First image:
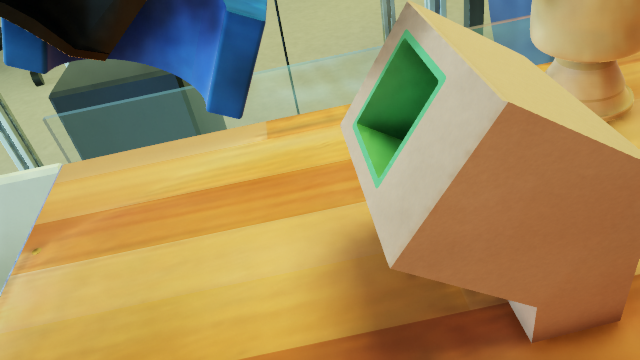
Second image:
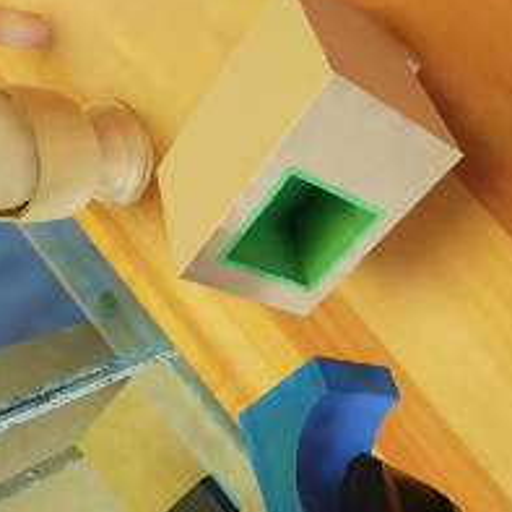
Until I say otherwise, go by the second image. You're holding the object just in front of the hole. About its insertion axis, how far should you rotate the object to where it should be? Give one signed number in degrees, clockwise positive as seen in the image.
-4°

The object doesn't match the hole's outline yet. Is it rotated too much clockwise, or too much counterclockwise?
It's rotated too much clockwise.

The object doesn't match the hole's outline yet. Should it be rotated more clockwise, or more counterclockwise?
It should be rotated more counterclockwise.

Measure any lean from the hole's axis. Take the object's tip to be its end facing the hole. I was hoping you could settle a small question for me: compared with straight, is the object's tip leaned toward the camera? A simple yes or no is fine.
Yes

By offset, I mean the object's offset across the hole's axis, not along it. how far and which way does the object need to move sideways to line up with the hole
9.3 mm right

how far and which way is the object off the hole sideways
9.3 mm left

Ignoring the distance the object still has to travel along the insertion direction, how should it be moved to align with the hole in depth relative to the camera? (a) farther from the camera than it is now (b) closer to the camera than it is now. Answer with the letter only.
b

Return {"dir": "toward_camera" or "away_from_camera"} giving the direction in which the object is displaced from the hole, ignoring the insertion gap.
{"dir": "away_from_camera"}

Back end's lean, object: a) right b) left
a

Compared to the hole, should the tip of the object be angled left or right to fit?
Right.
